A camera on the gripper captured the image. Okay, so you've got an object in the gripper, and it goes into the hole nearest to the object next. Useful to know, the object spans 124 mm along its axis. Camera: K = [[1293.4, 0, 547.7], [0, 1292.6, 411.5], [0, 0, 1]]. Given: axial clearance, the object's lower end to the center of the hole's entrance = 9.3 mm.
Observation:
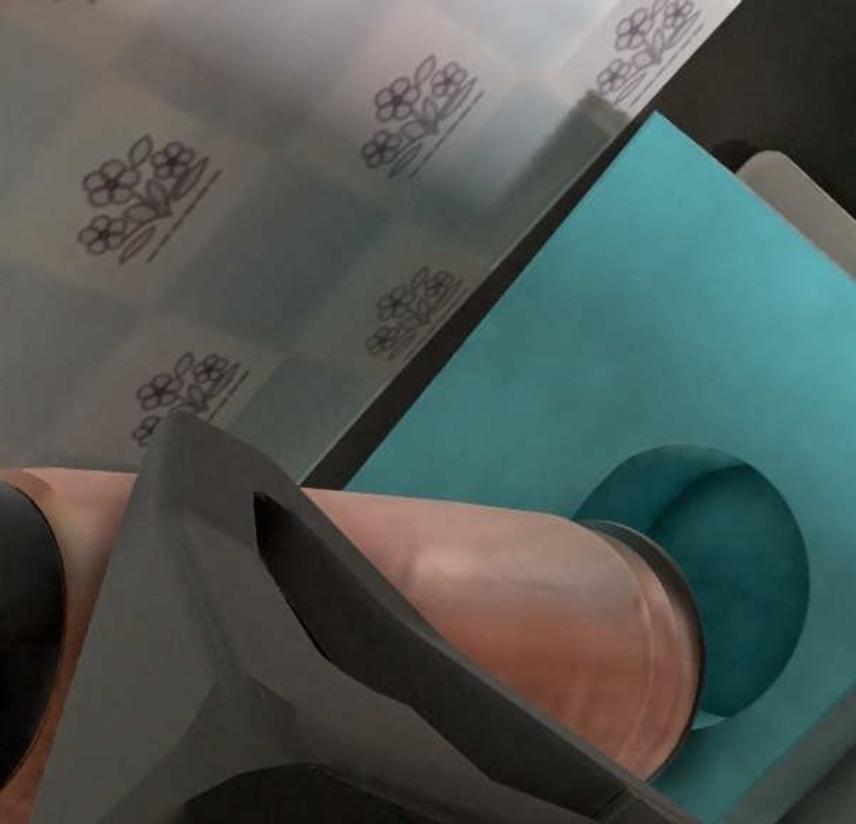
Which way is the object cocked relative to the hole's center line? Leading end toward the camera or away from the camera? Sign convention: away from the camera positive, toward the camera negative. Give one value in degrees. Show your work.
If it were straight, the object would be seen about 28° from end-on
It's seen about 31° from end-on
Its back end leans 31 - 28 = 3° away from the camera, so its leading end points toward the camera
So: -3

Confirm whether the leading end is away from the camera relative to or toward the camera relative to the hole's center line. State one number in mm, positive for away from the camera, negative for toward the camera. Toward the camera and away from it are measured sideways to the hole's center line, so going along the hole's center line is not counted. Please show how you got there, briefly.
Leading end at [585, 660], hole at [672, 585]
Gap along the axis ≈ 9.3 mm
Pushed straight in, it lands at [610, 659]
Its miss has a component of 62.4 px away from the camera
Scale that way ≈ 5.21 px/mm
Offset = 62.4 / 5.21 = 12.0 mm
So: +12.0

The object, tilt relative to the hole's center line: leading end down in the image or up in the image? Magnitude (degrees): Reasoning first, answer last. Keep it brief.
Leading end at [585, 660]
50 mm back along its center line: [396, 655]
If it were straight, that would be at [412, 667]
The difference has a component of 12.0 px up in the image
At about 7.46 px/mm, that's 12.0 / 7.46 = 1.6 mm
Its back end leans asin(1.6 / 50) = 2° that way, so its leading end points down in the image
So: 2° down
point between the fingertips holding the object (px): [103, 555]
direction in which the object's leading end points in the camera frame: [0.54, 0.17, 0.82]
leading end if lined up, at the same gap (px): [649, 583]
